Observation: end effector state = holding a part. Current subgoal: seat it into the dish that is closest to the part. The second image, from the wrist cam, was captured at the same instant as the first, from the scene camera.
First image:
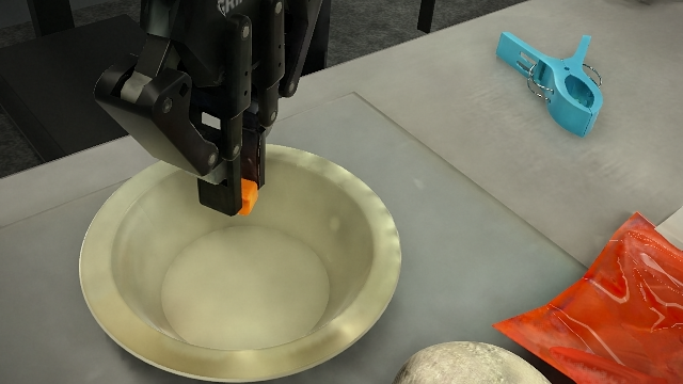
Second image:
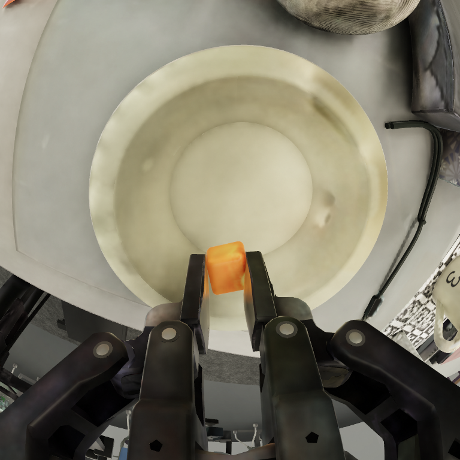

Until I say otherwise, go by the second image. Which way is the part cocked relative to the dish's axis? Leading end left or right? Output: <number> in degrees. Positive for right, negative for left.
2
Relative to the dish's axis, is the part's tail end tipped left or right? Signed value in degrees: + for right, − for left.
-2
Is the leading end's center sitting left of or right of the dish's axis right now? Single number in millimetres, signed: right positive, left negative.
-14
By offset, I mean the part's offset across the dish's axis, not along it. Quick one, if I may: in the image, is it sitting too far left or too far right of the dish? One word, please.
left
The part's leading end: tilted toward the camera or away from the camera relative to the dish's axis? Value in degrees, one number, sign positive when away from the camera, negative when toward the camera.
-6
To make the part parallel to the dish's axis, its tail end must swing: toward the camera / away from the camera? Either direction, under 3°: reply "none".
Toward
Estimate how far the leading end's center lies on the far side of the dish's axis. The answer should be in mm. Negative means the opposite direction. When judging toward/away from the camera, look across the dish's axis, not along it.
11
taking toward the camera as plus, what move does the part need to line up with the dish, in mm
+11 mm
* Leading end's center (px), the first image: (235, 203)
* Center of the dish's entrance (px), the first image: (244, 240)
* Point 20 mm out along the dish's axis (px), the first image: (243, 212)
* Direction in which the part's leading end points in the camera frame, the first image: [0.00, 0.78, 0.63]
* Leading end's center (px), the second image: (227, 260)
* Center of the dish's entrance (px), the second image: (251, 224)
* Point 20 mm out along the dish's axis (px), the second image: (259, 246)
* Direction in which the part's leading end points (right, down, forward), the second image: [-0.05, -0.55, 0.83]
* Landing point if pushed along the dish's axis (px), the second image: (226, 249)
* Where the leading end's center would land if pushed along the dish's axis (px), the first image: (236, 216)
